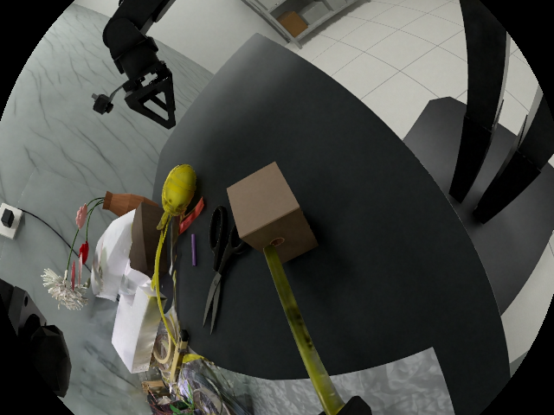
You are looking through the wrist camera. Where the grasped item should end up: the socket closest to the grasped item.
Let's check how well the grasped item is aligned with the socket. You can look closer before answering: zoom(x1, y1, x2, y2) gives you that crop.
zoom(210, 220, 310, 320)
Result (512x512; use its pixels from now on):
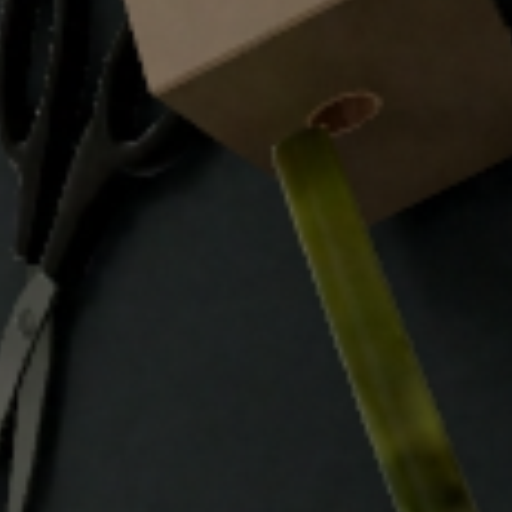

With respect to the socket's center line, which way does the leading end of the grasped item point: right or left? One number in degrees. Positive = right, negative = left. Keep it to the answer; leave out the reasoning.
0

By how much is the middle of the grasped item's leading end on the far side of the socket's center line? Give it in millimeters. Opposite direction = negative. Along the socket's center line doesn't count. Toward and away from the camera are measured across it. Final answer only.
-1.8

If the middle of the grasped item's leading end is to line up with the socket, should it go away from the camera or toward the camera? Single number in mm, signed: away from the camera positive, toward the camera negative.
1.8

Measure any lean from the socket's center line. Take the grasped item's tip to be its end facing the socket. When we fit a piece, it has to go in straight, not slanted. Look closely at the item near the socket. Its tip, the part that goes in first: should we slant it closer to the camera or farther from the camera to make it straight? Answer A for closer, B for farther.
A
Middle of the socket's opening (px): [344, 114]
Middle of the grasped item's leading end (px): [298, 137]
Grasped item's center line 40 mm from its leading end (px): [414, 440]
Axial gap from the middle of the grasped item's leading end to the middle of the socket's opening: 1.7 mm
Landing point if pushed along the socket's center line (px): [294, 126]
